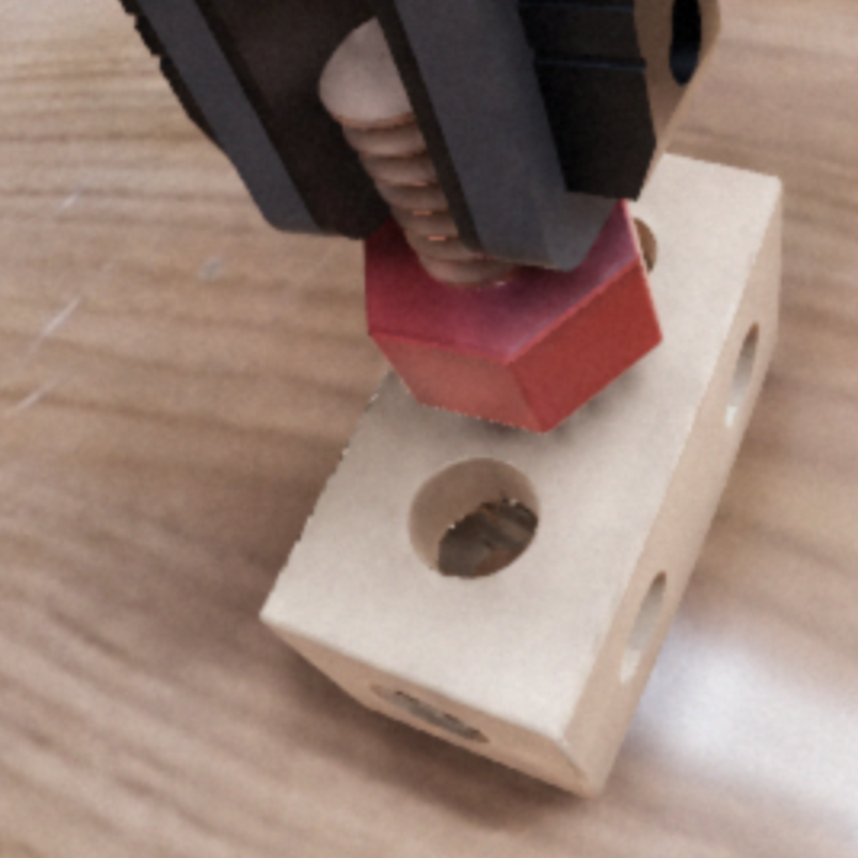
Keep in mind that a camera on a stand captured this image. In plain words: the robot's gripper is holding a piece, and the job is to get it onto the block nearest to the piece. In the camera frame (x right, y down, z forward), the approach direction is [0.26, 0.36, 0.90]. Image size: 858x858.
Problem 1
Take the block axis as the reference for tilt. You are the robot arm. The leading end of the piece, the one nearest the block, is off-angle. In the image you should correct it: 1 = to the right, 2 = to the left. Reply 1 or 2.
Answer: 2

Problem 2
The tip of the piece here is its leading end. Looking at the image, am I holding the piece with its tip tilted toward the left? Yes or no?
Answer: No

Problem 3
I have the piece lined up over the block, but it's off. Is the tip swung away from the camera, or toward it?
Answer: Toward the camera.

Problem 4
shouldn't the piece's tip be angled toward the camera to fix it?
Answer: no

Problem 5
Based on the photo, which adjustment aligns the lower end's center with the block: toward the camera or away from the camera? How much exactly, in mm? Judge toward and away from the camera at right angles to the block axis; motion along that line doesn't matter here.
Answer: Toward, 4.4 mm

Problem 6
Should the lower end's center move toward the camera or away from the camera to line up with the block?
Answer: Toward
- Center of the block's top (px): [539, 375]
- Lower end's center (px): [530, 317]
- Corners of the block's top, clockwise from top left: [519, 122], [785, 174], [559, 743], [252, 618]
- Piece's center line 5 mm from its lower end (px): [514, 285]
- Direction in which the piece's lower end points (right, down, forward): [0.36, 0.36, 0.86]
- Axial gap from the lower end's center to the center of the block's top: 2.9 mm
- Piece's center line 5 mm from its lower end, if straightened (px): [520, 284]
